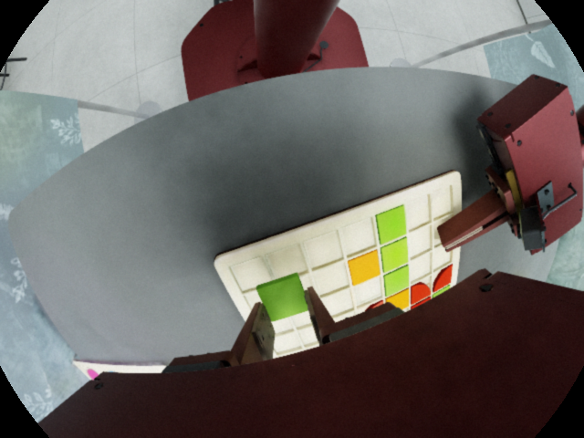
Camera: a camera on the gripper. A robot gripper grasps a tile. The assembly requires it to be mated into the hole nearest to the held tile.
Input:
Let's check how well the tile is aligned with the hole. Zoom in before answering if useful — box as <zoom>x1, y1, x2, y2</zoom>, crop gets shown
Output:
<zoom>220, 220, 330, 330</zoom>
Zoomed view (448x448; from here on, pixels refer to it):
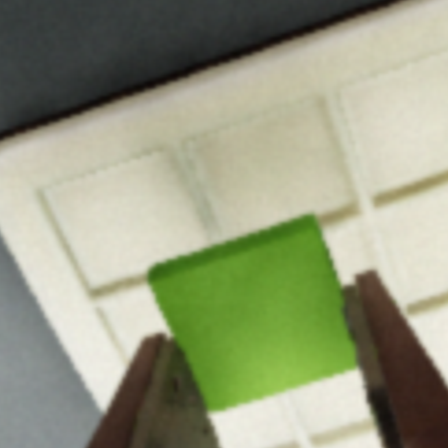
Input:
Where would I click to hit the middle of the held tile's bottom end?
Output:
(259, 311)
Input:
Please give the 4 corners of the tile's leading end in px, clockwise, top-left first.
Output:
(147, 266), (314, 211), (366, 350), (210, 400)
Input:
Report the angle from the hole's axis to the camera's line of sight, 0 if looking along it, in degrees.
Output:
30°
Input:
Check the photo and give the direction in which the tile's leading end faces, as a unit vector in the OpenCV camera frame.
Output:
[-0.08, -0.18, 0.98]
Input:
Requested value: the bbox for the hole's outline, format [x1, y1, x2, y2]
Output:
[181, 93, 363, 256]
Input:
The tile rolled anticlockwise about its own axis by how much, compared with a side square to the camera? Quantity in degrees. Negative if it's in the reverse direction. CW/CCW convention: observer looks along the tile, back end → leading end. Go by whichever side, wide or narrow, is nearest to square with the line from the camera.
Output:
15
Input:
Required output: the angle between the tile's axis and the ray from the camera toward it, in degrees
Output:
30°
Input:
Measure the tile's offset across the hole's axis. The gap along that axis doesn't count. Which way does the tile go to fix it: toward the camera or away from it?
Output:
Toward the camera, 3 mm.
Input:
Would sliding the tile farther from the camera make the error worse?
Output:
Yes
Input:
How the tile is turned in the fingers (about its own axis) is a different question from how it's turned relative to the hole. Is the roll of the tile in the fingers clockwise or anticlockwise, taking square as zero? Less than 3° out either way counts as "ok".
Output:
ok
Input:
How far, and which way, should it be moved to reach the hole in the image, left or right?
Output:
7 mm right
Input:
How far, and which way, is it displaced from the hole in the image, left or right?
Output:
7 mm left
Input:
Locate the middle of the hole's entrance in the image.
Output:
(275, 179)
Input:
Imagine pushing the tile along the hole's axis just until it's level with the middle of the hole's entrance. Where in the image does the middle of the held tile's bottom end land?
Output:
(242, 197)
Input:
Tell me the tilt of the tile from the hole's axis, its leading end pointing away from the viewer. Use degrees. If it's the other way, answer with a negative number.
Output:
8
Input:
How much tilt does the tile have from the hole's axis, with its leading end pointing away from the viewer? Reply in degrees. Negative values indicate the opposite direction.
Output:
8
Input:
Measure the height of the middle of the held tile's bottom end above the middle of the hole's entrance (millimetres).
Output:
35 mm
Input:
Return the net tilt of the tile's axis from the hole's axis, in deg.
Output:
8°
